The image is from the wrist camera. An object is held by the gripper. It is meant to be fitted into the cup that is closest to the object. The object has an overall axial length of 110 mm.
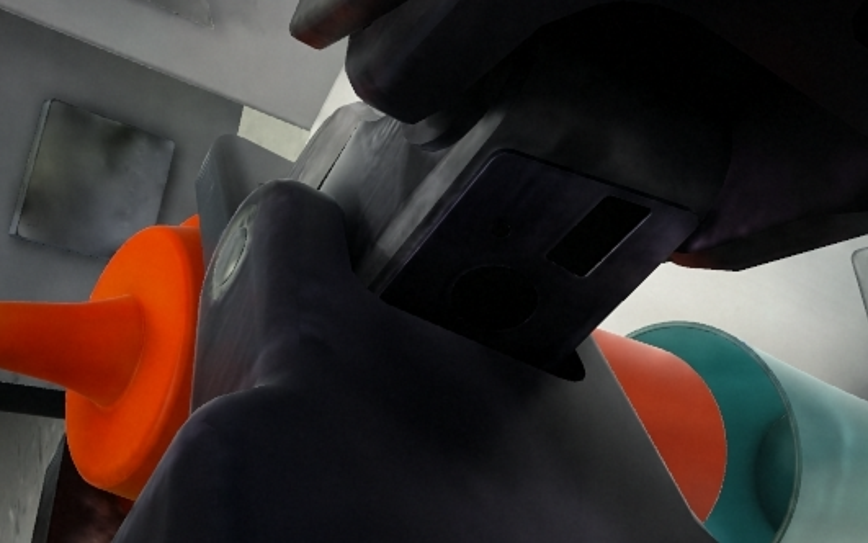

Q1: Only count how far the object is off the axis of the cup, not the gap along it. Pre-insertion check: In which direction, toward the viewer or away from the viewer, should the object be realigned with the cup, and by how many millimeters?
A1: Away from the viewer, 2.0 mm
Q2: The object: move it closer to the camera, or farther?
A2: Farther
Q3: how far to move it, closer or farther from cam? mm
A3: farther, 2.0 mm
